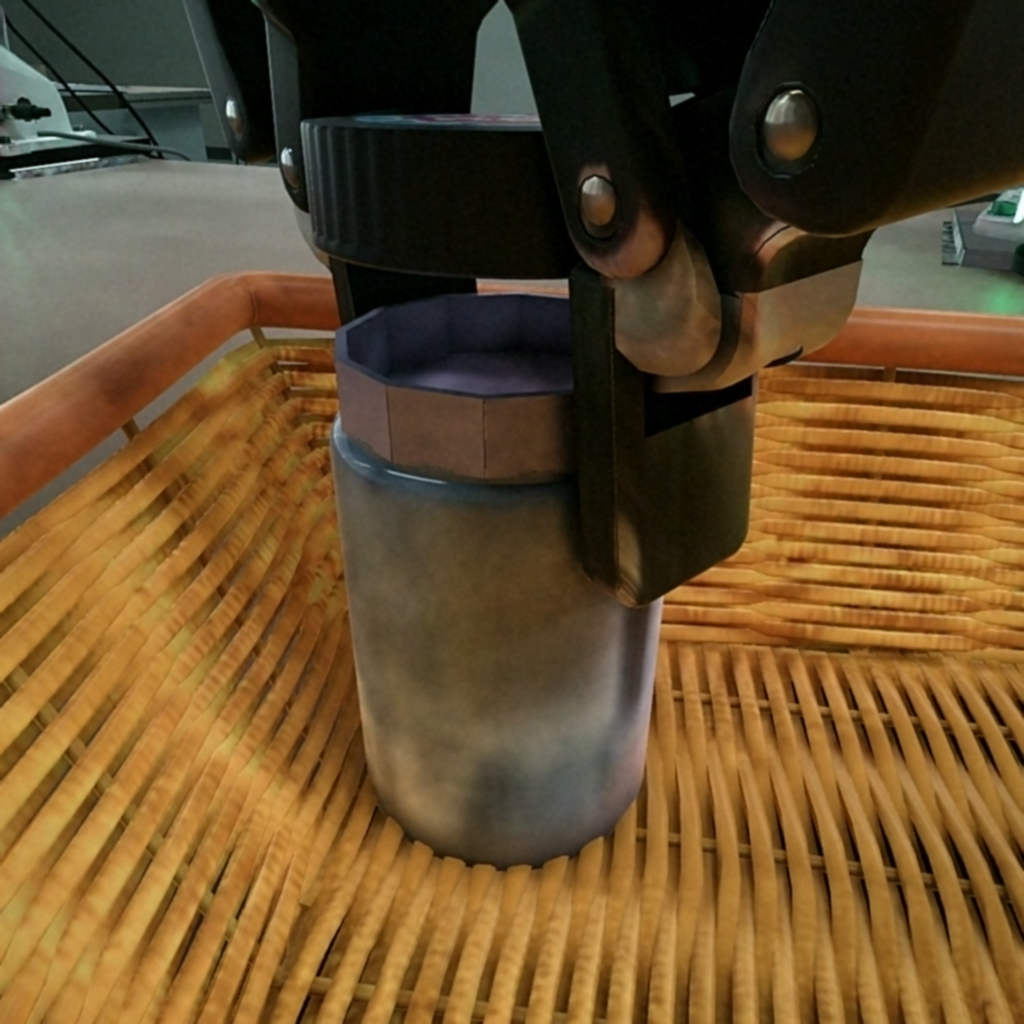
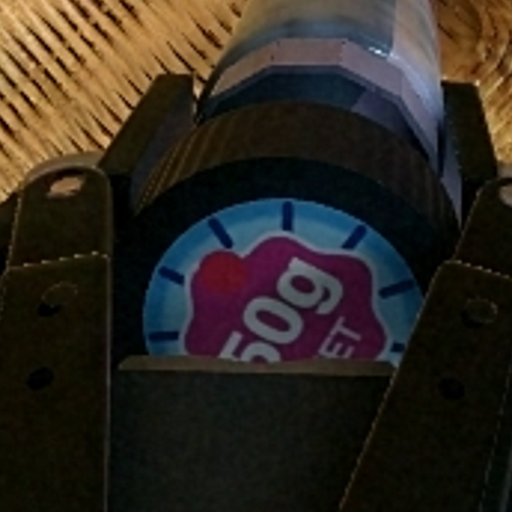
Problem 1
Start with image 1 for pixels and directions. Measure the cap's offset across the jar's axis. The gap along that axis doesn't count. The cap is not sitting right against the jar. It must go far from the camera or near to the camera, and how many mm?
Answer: Near to the camera, by 1 mm.

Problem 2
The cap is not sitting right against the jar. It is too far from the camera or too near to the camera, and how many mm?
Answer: Too far from the camera, by 1 mm.

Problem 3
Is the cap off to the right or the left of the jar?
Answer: It's off to the right.

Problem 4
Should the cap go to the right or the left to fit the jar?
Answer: It should go to the left.

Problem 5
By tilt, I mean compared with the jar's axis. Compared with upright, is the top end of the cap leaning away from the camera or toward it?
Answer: away

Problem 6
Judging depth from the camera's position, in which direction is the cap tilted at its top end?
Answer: Away from the camera's position
